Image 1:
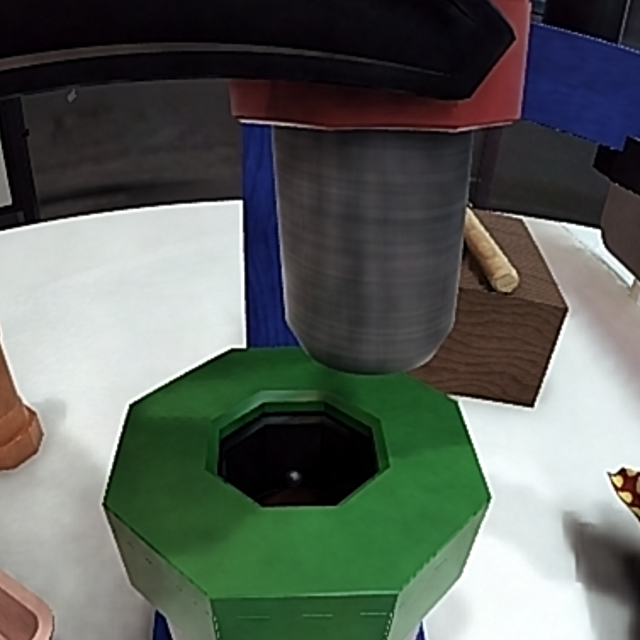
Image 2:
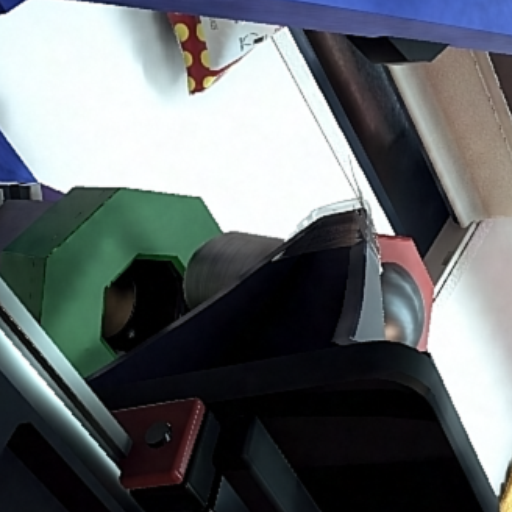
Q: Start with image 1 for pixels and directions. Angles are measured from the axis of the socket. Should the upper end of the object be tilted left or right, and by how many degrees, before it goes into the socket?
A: Right, 4.8 degrees
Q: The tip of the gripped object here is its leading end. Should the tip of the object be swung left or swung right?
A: It should be swung left.
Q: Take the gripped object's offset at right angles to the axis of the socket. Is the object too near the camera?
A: No
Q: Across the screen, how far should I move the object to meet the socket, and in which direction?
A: 10 mm to the left
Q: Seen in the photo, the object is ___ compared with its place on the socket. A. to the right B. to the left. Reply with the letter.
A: A
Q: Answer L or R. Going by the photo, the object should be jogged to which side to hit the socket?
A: L
